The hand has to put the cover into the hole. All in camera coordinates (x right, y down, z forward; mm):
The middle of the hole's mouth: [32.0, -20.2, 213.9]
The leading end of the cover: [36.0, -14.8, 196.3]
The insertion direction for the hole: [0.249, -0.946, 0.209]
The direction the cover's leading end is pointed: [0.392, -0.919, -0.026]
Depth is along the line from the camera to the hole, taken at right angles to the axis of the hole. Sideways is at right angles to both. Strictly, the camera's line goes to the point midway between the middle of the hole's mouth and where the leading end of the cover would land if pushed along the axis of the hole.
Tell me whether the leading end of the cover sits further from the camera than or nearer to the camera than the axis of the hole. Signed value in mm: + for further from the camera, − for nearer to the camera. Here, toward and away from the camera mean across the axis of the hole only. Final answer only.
-15
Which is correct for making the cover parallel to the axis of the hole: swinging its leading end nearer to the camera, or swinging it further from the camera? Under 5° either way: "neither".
further
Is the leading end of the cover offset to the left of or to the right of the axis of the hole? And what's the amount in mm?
right, 7 mm
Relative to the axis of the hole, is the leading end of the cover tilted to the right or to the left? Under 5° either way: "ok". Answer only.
right
